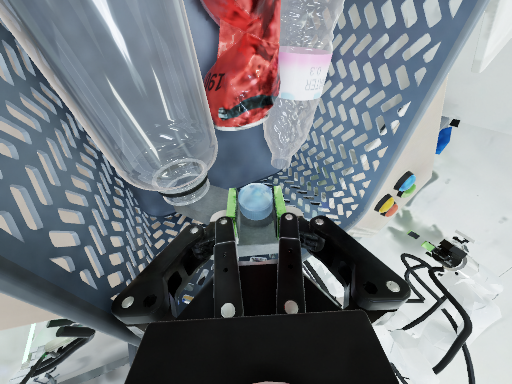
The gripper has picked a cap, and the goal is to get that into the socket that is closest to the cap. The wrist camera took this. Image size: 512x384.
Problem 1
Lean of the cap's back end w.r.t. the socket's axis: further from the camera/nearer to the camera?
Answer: nearer
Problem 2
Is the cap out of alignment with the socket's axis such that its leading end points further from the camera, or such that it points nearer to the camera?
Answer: further
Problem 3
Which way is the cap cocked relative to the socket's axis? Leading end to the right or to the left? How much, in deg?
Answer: right, 3°
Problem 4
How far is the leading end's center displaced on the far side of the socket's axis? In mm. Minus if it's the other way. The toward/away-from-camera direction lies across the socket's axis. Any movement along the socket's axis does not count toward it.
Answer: 0
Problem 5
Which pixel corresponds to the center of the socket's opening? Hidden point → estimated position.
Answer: [256, 213]
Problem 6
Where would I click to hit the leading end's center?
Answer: [256, 206]
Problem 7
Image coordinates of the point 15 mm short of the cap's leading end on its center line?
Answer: [256, 197]
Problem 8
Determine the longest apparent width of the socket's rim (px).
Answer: 37 px
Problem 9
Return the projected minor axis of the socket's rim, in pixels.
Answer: 27 px
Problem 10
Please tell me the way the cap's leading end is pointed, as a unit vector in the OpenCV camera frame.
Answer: [0.02, 0.62, 0.79]
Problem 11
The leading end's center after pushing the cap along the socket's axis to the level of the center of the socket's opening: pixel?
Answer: [256, 214]
